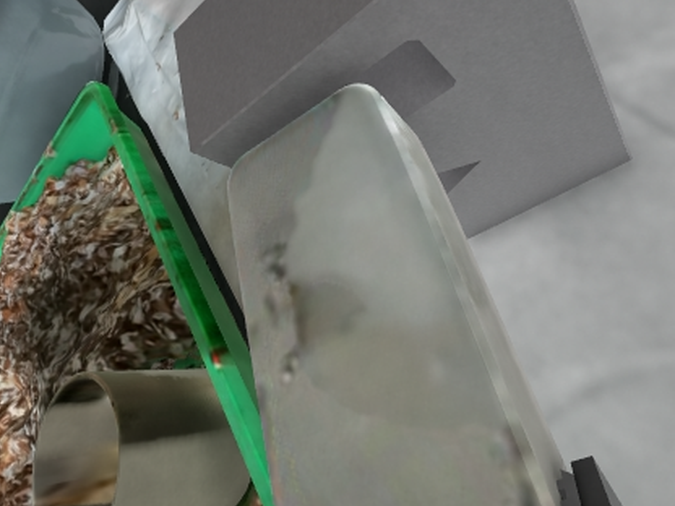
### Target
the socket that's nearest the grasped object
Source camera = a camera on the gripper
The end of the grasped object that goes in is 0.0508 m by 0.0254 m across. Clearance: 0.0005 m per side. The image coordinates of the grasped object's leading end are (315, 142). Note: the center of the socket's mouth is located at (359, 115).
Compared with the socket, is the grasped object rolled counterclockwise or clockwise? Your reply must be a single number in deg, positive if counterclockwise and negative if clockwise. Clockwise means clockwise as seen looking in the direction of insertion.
-6
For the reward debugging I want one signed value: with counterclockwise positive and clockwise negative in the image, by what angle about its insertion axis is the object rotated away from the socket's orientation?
-6°
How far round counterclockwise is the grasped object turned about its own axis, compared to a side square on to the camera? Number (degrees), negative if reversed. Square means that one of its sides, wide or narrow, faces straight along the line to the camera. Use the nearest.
25
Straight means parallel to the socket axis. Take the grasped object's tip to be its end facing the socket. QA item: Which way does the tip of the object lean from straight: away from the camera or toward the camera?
The tip leans 5° away from the camera.
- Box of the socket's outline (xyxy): [262, 34, 458, 174]
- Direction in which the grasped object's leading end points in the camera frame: [-0.23, -0.83, 0.51]
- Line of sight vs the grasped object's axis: 50 deg
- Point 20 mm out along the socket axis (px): (379, 174)
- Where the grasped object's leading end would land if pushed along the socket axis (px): (311, 128)
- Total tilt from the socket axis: 5 deg
